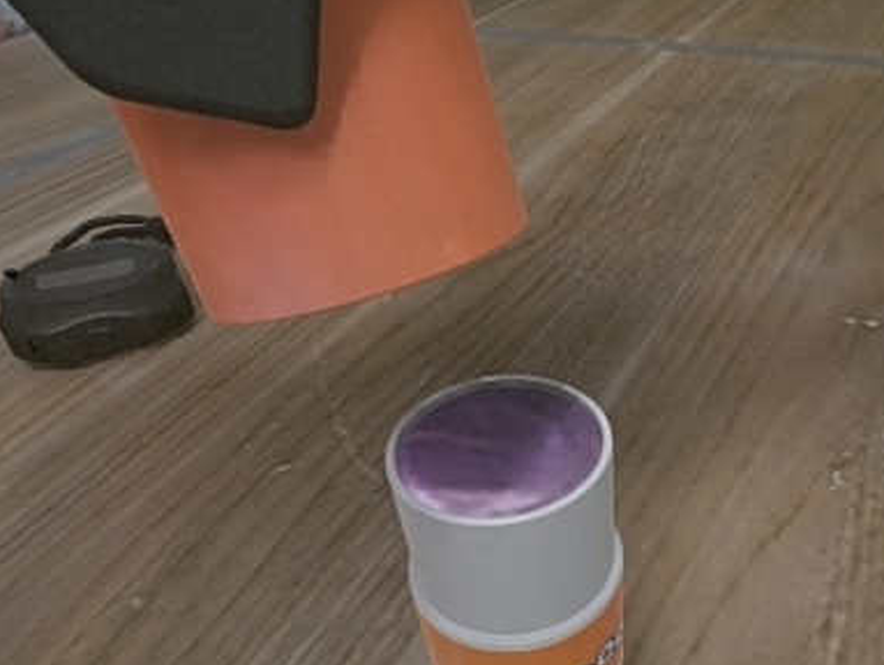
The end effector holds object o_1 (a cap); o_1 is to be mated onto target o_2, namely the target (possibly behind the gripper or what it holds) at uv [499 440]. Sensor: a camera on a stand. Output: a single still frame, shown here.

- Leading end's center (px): [372, 262]
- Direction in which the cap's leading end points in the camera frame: [0.23, 0.85, 0.47]
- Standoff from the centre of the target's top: 23.2 mm
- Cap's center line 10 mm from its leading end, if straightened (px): [343, 141]
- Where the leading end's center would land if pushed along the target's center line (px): [422, 465]

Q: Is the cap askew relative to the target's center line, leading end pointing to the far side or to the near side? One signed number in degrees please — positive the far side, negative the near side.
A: -16

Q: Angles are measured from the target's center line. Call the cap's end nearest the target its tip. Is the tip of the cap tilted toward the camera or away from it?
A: toward

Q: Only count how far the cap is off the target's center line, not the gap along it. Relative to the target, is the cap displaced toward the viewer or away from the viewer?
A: Toward the viewer

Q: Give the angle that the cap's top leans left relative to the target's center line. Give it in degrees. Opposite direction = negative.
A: 8

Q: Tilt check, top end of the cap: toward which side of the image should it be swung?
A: Right
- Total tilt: 18°
